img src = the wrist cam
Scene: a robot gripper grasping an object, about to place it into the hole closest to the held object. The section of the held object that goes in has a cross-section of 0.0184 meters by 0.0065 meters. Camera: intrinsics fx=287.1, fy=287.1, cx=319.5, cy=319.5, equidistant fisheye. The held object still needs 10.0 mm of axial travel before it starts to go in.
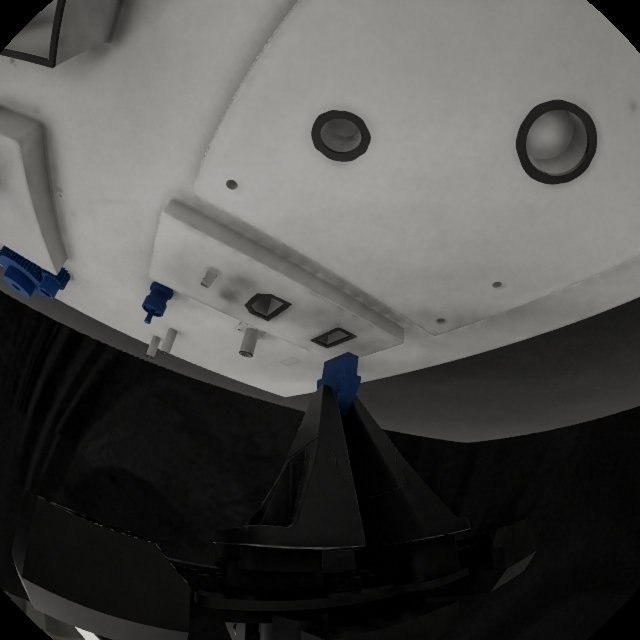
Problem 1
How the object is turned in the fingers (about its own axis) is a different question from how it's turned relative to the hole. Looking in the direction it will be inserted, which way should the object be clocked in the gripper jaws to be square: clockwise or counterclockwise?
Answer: Counterclockwise

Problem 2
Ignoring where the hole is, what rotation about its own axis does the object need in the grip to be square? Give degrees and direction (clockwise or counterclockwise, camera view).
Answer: 7° counterclockwise

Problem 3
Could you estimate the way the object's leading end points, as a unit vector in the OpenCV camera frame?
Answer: [0.15, -0.85, 0.51]

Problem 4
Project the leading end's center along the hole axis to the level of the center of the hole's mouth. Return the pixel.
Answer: (343,340)

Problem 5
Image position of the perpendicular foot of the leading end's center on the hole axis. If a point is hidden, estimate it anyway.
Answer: (329,357)

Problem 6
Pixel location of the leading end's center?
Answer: (340,359)

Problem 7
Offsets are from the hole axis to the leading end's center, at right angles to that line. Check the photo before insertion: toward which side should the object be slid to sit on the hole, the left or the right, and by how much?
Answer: The left, 6 mm

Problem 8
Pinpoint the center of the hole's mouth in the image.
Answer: (332,338)

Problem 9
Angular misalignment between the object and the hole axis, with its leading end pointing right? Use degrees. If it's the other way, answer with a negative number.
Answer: -1

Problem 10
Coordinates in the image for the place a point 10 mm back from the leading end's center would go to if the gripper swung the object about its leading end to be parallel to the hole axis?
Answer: (337,379)

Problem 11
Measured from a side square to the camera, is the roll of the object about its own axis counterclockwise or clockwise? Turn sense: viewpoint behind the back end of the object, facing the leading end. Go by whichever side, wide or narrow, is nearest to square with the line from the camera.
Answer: Clockwise

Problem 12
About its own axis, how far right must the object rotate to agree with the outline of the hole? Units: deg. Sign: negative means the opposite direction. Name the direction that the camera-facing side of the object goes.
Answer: 1
